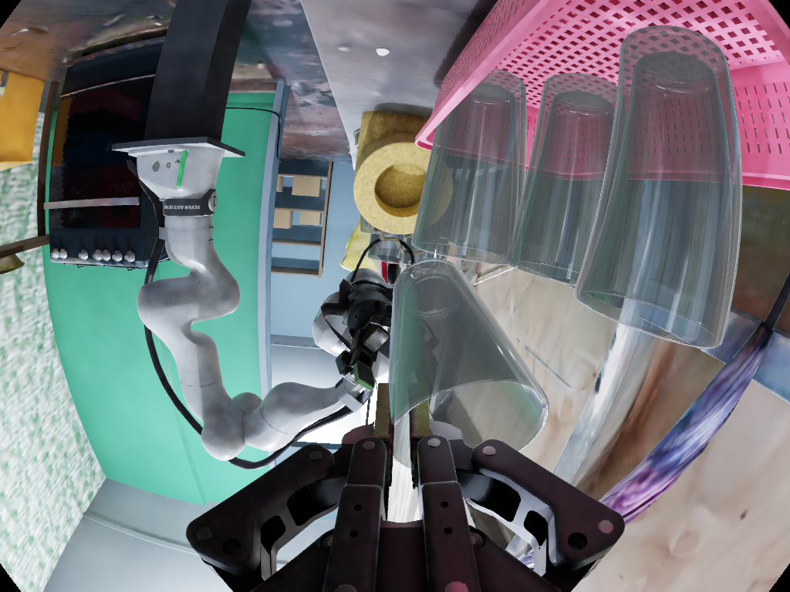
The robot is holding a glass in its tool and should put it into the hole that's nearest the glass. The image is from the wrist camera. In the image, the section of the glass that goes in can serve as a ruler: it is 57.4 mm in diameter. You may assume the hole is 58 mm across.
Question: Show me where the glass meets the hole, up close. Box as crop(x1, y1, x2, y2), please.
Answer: crop(250, 70, 740, 560)
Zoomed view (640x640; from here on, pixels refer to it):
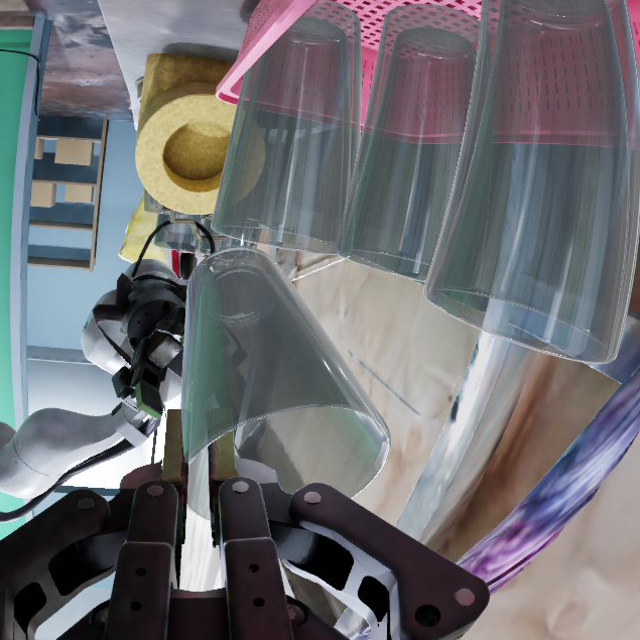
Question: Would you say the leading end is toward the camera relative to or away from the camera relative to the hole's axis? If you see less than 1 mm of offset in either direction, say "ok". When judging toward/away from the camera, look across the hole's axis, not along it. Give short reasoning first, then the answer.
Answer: Leading end at (236, 288), hole at (201, 157)
Gap along the axis ≈ 121.9 mm
Pushed straight in, it lands at (208, 192)
Its miss has a component of 35.5 px away from the camera
Scale that way ≈ 1.19 px/mm
Offset = 35.5 / 1.19 = 29.8 mm
So: away
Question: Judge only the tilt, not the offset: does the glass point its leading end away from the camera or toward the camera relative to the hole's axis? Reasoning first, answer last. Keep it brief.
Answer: Leading end at (236, 288)
50 mm back along its center line: (252, 346)
If it were straight, that would be at (254, 355)
The difference has a component of 8.6 px toward the camera
At about 1.46 px/mm, that's 8.6 / 1.46 = 5.9 mm
Its back end leans asin(5.9 / 50) = 7° that way, so its leading end points away from the camera
So: away
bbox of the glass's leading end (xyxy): [187, 244, 283, 328]
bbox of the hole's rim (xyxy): [162, 120, 239, 192]
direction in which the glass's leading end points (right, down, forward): [-0.06, -0.53, 0.84]
